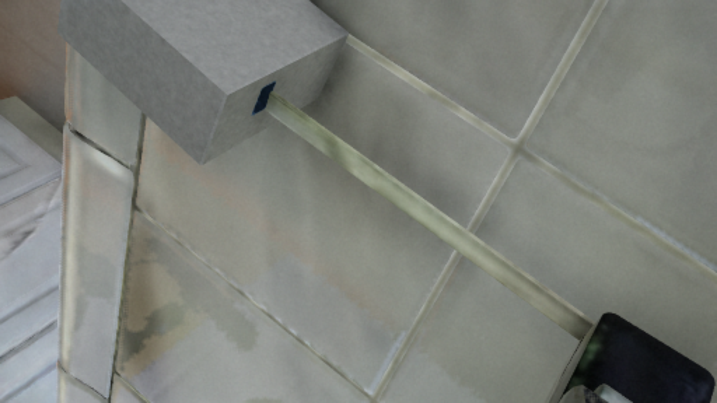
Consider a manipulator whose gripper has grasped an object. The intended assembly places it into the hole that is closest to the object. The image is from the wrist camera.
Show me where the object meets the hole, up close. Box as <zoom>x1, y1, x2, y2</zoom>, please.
<zoom>210, 30, 370, 190</zoom>
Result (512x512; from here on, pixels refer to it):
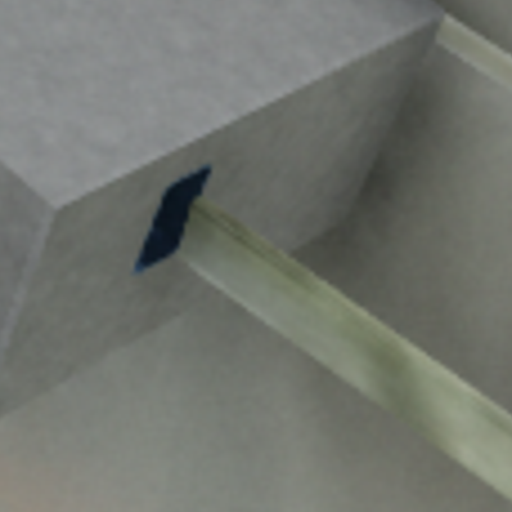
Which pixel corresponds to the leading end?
(190, 227)
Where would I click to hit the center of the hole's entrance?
(172, 219)
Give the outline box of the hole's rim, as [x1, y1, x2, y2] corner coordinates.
[132, 164, 212, 274]
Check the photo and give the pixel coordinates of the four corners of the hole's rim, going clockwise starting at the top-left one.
(167, 187), (212, 164), (176, 250), (132, 274)
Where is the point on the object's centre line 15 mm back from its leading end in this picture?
(348, 341)
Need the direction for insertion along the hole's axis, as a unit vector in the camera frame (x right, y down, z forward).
[-0.74, -0.65, 0.18]
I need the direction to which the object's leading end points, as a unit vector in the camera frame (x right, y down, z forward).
[-0.76, -0.57, 0.31]
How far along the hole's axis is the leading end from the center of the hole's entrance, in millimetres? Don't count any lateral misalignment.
1.4 mm
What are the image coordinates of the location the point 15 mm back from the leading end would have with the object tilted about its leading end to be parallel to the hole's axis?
(344, 361)
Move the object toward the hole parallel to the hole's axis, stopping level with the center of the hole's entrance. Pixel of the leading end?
(175, 214)
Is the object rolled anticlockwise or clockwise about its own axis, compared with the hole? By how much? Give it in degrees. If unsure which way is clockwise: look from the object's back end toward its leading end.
Unclear from this view: probably between 21° clockwise and 8° anticlockwise. I'd look again from closer, or from another side.
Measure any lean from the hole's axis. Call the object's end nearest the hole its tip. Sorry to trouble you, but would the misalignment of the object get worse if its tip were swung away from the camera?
Yes
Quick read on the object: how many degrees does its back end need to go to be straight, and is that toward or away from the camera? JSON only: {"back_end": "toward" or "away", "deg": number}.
{"back_end": "away", "deg": 8}
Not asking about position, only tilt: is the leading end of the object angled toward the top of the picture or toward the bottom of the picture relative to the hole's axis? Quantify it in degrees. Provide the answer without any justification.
5° down
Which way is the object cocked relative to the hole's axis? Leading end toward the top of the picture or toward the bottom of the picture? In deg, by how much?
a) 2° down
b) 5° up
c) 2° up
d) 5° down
d
